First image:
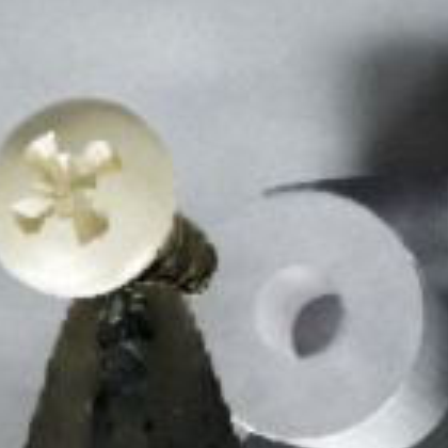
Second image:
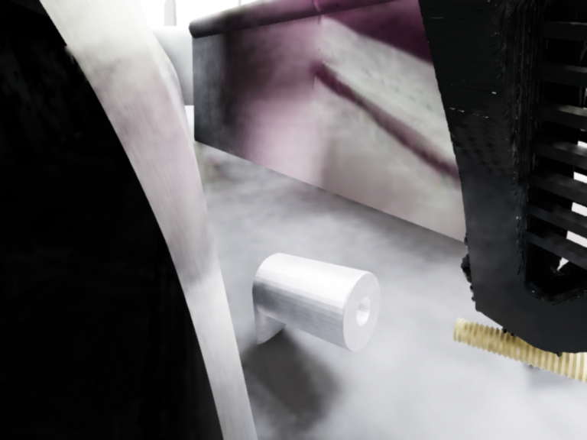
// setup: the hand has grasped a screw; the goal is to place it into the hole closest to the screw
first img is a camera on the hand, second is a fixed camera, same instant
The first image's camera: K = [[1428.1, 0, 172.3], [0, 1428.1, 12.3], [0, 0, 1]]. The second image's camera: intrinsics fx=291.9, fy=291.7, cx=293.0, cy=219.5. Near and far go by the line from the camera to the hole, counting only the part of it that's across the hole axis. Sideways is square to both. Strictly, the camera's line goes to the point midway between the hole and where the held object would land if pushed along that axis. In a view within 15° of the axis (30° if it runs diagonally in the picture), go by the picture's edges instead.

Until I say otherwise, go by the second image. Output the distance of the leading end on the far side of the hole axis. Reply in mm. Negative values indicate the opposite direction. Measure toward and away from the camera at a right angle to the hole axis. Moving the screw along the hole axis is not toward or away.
+4.3
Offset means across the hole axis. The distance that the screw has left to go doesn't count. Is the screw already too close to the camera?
No
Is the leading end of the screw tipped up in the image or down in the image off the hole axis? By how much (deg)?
0°
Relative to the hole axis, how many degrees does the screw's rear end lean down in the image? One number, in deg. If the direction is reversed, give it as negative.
0
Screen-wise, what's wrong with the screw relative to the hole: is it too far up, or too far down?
It's too far up on the screen.
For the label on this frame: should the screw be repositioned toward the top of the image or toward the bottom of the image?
Bottom
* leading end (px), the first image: (179, 262)
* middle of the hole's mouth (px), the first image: (299, 311)
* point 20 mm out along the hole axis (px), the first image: (250, 276)
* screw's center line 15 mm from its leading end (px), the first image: (124, 226)
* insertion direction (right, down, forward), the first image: [0.27, 0.33, 0.91]
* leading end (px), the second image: (456, 329)
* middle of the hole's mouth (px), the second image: (363, 311)
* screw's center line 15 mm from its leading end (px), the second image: (535, 352)
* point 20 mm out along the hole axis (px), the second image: (440, 335)
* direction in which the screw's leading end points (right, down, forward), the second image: [-0.74, -0.08, 0.67]
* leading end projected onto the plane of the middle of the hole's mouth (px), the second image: (371, 304)
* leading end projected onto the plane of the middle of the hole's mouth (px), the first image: (245, 304)
